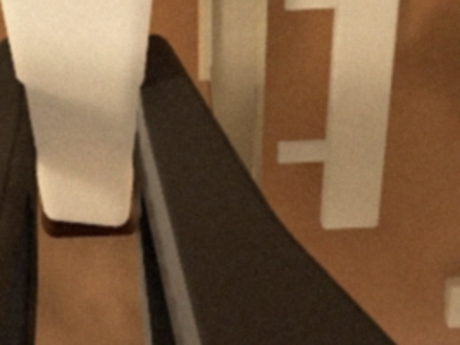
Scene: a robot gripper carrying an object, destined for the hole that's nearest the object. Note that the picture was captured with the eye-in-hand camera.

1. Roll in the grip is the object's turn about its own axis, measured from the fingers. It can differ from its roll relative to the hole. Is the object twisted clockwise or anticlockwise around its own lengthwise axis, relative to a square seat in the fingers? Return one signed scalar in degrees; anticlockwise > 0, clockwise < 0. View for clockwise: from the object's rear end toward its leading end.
-7

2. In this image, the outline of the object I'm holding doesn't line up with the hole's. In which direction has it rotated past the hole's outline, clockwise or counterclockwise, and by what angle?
Clockwise, 8°.

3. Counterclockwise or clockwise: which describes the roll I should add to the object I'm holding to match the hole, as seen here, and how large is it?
Counterclockwise, 8°.

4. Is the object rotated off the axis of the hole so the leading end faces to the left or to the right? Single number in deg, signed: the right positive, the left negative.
0

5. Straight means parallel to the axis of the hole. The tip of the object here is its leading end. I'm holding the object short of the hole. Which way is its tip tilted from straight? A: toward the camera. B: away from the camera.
B

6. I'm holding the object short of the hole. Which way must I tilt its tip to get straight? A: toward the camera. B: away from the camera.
A

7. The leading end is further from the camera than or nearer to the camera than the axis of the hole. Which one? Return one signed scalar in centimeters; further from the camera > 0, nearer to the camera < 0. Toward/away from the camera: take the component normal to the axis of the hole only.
0.03

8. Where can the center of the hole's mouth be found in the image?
(90, 203)

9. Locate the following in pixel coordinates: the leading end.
(87, 199)

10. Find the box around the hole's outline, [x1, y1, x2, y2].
[40, 169, 143, 238]

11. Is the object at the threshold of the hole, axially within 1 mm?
yes

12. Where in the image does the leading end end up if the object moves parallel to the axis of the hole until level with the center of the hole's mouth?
(87, 201)
